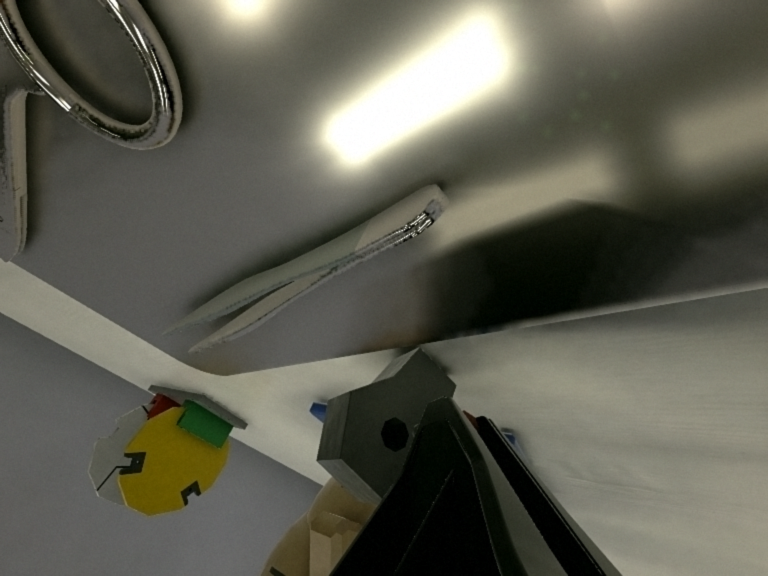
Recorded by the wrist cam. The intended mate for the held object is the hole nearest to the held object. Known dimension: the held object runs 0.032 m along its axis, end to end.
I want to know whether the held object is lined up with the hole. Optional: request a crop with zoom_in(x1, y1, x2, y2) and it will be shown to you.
zoom_in(340, 380, 440, 480)
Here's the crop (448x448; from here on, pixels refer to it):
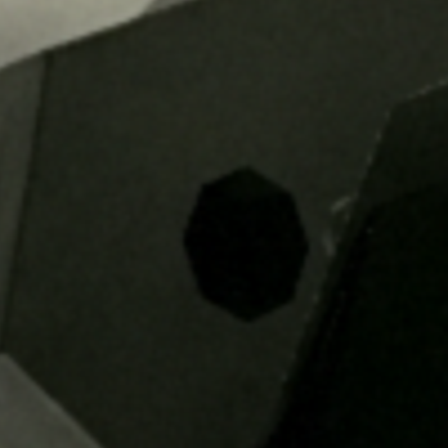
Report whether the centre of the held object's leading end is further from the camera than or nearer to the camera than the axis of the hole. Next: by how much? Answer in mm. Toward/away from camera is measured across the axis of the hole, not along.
Further, 4 mm
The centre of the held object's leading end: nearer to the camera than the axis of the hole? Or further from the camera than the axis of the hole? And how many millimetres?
Further, 4 mm
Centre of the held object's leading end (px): (331, 236)
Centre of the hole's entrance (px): (247, 243)
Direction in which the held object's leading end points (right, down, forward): [-0.49, 0.34, 0.81]
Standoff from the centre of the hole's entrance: 9 mm
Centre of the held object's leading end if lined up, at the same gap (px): (296, 235)
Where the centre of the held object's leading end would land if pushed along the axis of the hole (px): (280, 243)
